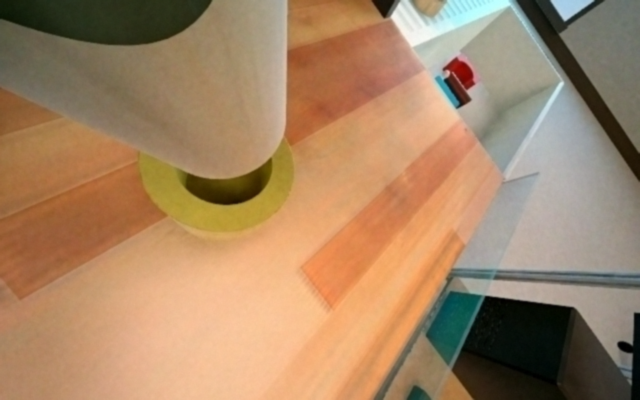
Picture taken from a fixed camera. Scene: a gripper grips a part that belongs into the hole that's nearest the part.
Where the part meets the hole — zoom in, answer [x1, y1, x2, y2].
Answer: [50, 0, 390, 340]
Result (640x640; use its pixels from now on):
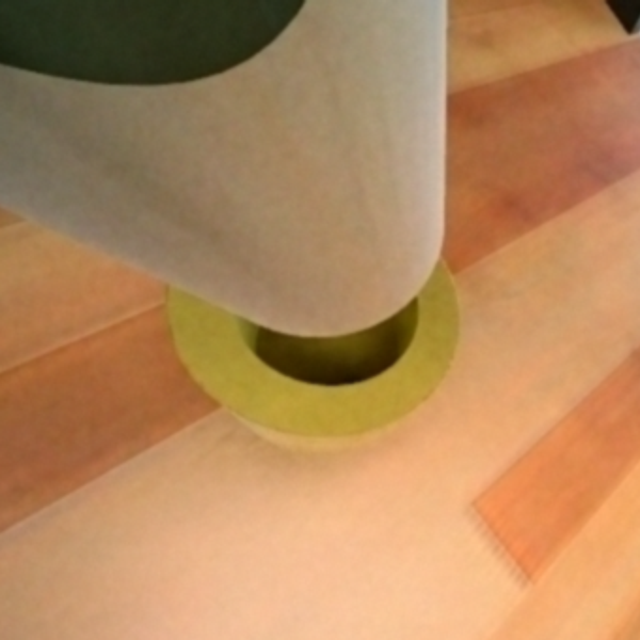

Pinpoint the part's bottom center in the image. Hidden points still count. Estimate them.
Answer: (319, 216)

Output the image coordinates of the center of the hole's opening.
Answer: (332, 302)

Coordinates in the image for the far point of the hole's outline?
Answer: (331, 226)

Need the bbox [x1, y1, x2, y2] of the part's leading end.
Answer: [182, 100, 444, 337]

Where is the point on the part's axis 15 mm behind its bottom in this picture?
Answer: (266, 131)

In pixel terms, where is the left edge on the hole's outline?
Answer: (230, 296)

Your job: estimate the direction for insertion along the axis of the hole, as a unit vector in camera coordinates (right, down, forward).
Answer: [-0.39, 0.25, 0.89]

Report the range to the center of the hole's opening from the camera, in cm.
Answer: 8.5 cm

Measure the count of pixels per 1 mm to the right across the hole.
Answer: 5.8

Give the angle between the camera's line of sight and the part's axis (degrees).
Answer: 28

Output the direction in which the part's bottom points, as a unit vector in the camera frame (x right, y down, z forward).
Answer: [-0.16, 0.08, 0.98]

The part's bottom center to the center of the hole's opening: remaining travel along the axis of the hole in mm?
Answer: 30.6 mm

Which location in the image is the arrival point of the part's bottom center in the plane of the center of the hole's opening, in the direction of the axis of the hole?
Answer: (323, 315)

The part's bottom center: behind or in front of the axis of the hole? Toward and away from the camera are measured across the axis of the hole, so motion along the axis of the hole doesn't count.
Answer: In front

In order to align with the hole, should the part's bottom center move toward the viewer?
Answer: No

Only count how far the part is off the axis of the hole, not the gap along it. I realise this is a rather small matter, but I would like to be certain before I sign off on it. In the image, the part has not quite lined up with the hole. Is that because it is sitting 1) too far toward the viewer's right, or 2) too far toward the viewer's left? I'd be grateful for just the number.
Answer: 2

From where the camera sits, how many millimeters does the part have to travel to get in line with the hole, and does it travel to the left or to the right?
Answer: 1.6 mm, to the right

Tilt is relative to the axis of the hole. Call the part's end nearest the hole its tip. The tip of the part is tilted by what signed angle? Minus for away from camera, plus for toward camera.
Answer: -10°

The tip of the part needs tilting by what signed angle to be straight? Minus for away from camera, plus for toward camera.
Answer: +10°

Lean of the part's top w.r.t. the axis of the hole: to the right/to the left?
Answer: Left
